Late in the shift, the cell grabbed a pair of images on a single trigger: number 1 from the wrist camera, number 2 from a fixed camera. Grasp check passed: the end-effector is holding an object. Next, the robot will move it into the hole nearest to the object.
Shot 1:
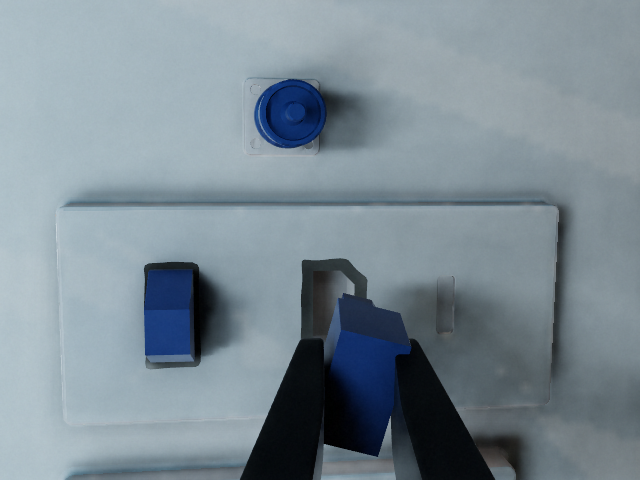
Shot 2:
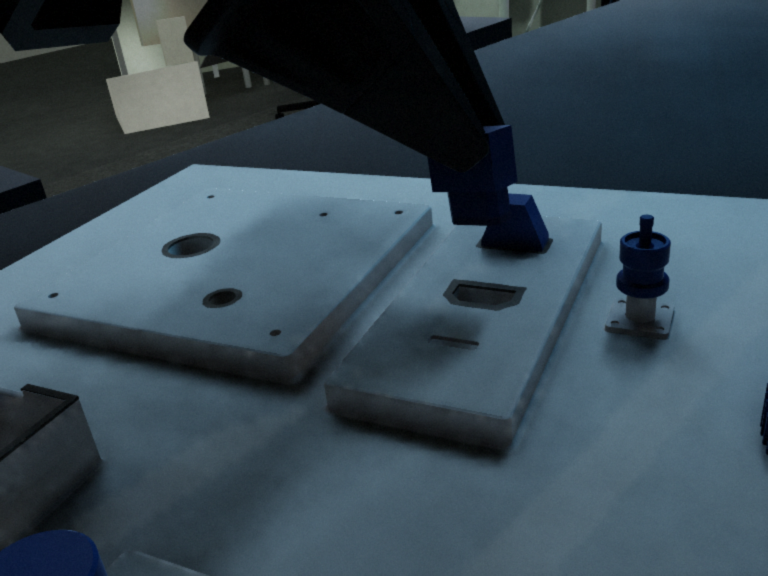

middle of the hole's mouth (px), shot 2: [482, 294]
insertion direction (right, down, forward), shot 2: [0.10, 0.88, 0.47]
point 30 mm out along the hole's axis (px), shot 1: [357, 343]
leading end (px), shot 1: [351, 335]
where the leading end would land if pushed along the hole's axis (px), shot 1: [333, 309]
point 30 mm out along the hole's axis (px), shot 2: [478, 202]

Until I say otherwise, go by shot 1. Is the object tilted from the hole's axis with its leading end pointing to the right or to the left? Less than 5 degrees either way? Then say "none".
right

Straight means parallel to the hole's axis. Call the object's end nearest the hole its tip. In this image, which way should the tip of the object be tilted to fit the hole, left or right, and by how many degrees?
Left, 8 degrees

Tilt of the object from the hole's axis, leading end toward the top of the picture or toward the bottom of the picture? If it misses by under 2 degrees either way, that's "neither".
up

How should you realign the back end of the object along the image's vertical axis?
Tilt it up
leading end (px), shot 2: [479, 221]
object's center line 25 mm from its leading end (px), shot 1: [357, 391]
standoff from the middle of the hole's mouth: 24.1 mm
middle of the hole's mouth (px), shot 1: [333, 309]
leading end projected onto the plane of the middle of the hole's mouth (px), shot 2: [482, 294]

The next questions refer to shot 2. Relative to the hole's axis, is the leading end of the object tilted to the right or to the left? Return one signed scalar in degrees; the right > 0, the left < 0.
4

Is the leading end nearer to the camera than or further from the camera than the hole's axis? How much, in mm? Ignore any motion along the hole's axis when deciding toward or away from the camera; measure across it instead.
further, 0.1 mm
